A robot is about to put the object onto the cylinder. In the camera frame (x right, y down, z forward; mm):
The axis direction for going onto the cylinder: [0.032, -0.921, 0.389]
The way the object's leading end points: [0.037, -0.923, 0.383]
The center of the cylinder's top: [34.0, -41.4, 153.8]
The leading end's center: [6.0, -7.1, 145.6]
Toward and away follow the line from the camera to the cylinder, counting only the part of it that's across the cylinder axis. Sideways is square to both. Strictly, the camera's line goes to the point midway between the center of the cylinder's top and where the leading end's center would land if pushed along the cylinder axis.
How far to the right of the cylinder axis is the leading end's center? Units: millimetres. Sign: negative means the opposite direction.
-27
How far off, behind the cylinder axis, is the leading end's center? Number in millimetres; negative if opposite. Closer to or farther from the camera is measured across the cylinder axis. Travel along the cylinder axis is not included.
2
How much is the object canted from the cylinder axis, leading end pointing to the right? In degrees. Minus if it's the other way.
0
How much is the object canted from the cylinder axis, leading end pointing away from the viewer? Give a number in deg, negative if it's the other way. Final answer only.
0
